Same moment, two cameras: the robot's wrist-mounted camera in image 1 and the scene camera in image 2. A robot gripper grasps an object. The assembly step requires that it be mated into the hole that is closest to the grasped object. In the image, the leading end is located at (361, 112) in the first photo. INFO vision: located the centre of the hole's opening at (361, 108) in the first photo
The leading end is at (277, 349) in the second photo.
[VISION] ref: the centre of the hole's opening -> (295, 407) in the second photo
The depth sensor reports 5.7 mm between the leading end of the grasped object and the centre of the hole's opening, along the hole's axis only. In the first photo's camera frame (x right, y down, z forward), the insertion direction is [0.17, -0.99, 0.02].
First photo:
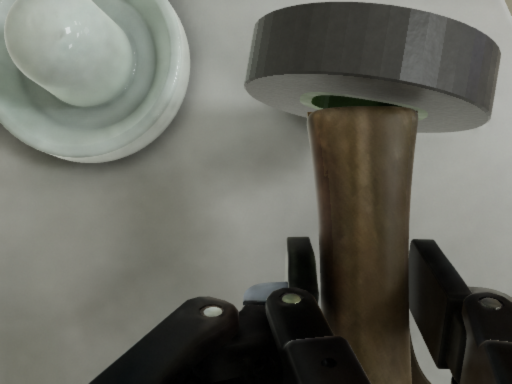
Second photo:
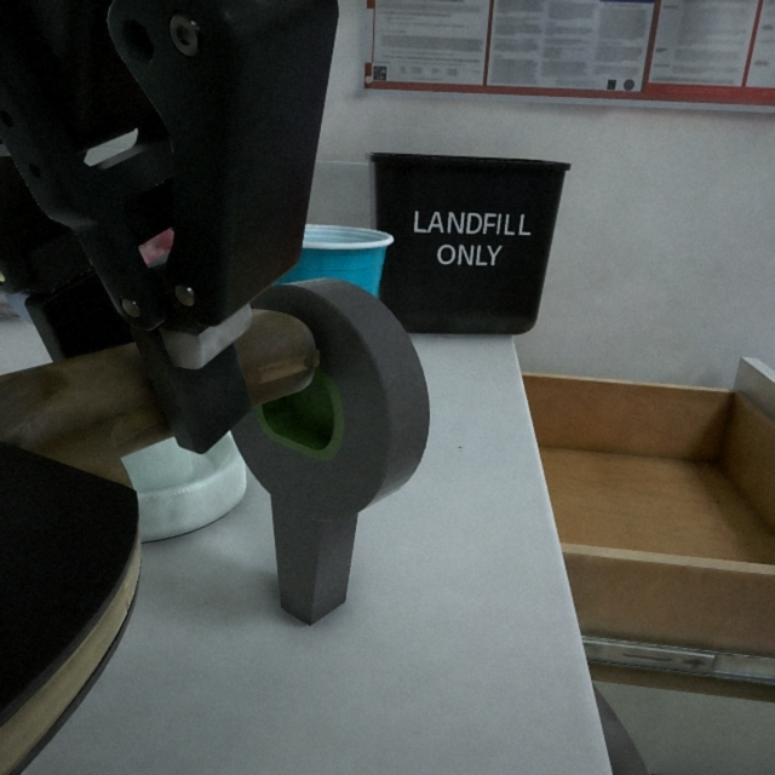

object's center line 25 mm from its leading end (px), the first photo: (362, 192)
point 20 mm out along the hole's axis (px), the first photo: (352, 164)
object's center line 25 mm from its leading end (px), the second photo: (225, 366)
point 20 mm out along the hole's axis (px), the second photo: (250, 422)
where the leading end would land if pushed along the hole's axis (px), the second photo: (289, 346)
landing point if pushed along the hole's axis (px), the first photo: (364, 94)

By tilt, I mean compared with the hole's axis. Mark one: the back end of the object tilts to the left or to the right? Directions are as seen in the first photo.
right

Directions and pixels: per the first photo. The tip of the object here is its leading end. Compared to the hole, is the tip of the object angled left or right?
Left.

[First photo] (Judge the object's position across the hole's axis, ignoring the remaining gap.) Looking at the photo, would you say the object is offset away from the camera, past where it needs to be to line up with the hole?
No

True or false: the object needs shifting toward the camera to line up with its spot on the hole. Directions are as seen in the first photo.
False
